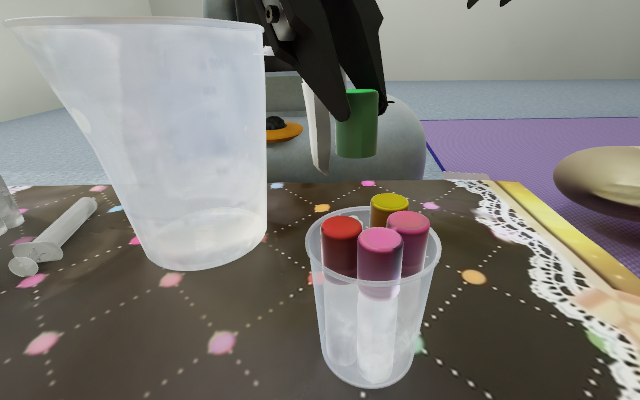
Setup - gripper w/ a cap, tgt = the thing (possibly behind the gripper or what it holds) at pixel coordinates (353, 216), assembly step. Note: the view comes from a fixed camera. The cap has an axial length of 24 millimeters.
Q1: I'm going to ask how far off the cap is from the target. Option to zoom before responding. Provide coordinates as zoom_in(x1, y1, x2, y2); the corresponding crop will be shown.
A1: zoom_in(220, 30, 460, 270)
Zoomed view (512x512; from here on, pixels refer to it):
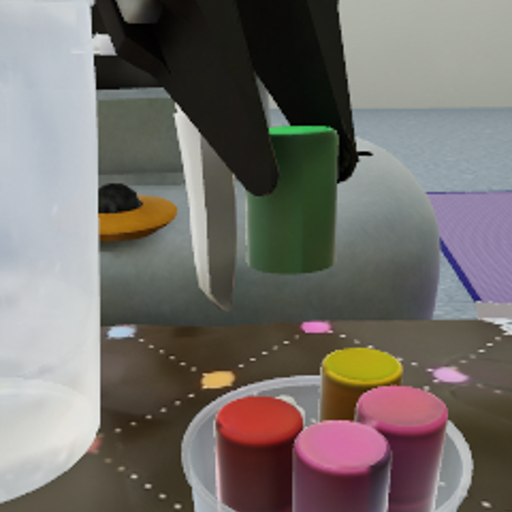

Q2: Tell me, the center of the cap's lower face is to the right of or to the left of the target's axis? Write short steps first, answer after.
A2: Bottom at (290, 261), target at (284, 398)
Gap along the axis ≈ 30.6 mm
Pushed straight on, it lands at (288, 402)
Its miss has a component of 4.7 px to the right
Scale that way ≈ 4.83 px/mm
Offset = 4.7 / 4.83 = 1.0 mm
So: right
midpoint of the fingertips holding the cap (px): (313, 190)
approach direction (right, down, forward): [0.04, 0.89, 0.46]
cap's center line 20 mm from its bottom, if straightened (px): (292, 151)
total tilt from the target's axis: 4°
